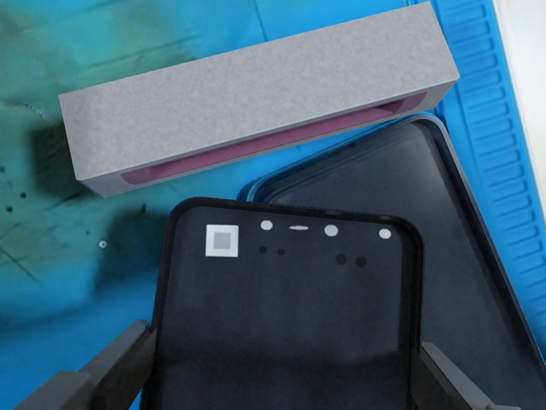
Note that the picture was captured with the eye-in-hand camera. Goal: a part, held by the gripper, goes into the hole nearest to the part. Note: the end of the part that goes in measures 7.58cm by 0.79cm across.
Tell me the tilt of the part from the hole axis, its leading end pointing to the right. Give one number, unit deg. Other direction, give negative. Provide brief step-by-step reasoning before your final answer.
Leading end at (297, 206)
50 mm back along its center line: (281, 382)
If it were straight, that would be at (349, 376)
The difference has a component of 67.4 px to the left
At about 3.59 px/mm, that's 67.4 / 3.59 = 18.8 mm
Its tail end leans asin(18.8 / 50) = 22° that way, so its leading end points to the right
=> 22

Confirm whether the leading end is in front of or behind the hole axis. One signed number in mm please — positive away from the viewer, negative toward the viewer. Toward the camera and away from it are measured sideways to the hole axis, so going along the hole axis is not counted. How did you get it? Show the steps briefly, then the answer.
Leading end at (297, 206), hole at (277, 139)
Gap along the axis ≈ 20.7 mm
Pushed straight in, it lands at (277, 143)
Its miss has a component of 4.0 px away from the viewer
Scale that way ≈ 1.07 px/mm
Offset = 4.0 / 1.07 = 3.7 mm
=> 3.7

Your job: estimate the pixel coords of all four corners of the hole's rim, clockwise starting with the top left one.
(144, 168), (406, 98), (396, 113), (152, 179)

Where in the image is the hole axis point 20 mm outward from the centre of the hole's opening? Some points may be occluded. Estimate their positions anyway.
(296, 202)

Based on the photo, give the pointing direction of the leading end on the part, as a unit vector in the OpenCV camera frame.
[0.10, -0.98, 0.20]

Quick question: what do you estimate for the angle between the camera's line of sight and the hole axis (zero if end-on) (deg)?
71
